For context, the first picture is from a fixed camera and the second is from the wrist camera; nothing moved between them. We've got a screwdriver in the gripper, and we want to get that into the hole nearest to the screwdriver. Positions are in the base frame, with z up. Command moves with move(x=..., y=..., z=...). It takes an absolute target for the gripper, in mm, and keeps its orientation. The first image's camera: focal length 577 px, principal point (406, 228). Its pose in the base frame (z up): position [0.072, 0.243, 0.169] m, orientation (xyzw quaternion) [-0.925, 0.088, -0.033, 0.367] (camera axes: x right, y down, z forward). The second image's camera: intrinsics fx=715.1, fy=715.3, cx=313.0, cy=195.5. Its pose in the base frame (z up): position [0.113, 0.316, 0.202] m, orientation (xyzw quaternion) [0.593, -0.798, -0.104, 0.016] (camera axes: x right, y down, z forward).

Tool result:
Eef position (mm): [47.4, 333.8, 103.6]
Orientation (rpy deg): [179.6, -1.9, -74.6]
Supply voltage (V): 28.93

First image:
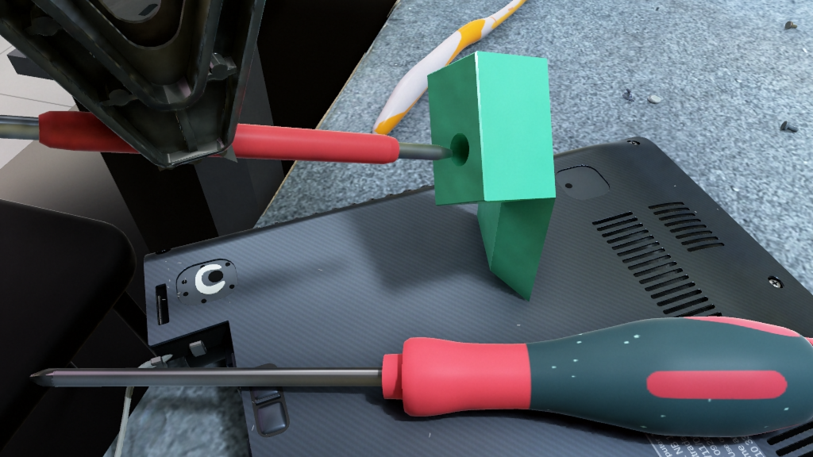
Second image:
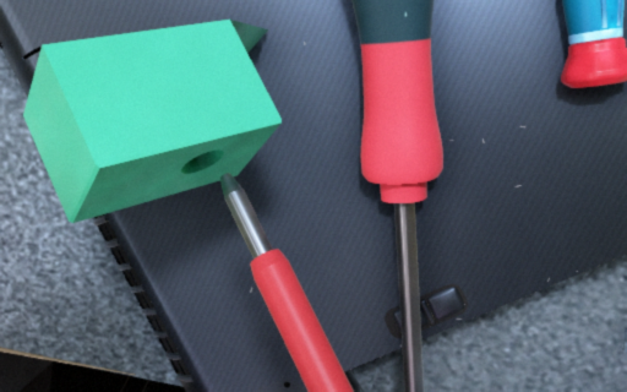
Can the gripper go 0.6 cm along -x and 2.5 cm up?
move(x=41.4, y=333.8, z=128.6)

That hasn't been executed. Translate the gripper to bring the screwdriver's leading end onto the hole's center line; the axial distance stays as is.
move(x=46.5, y=336.5, z=102.8)
